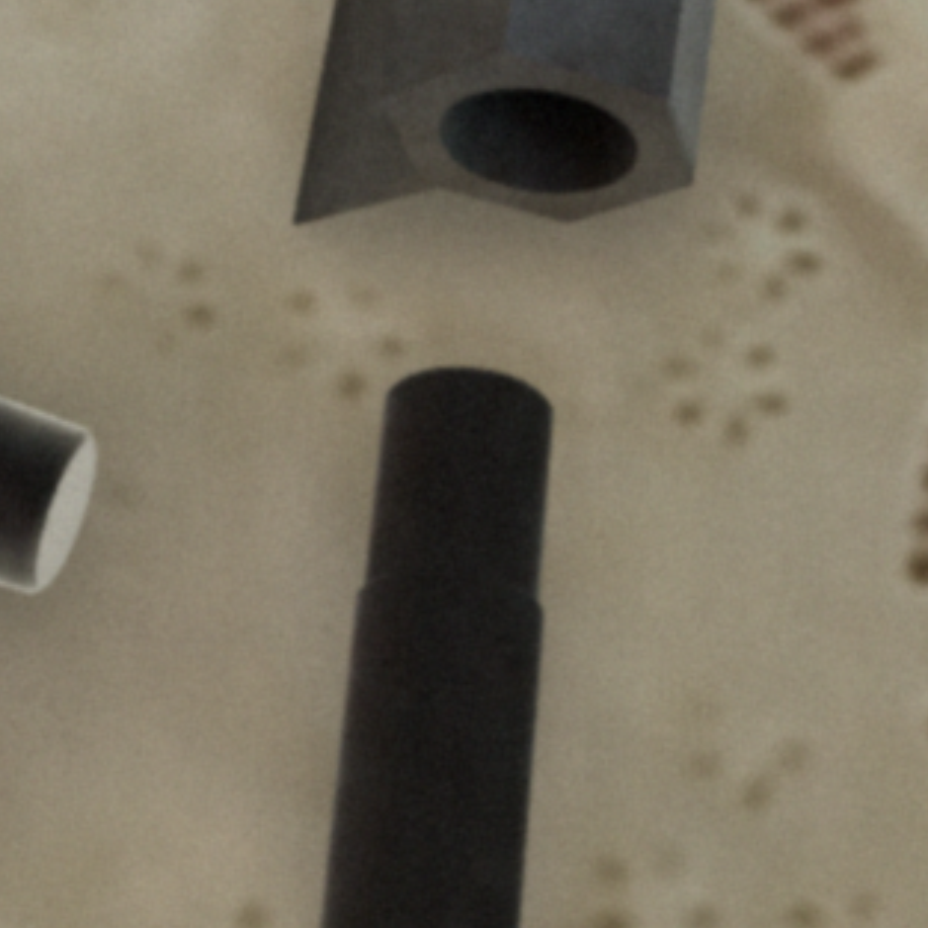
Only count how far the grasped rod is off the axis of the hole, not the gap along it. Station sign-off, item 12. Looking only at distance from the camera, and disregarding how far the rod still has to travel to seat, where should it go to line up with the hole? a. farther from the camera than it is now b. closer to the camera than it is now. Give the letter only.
a

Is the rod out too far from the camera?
No

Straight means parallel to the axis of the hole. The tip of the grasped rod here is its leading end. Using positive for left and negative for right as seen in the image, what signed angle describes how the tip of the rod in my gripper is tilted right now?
3°

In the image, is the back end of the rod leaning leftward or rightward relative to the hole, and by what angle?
Rightward, 3°

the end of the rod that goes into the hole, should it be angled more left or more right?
right

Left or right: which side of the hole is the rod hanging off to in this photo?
left

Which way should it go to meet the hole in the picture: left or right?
Right

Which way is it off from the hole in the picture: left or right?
Left
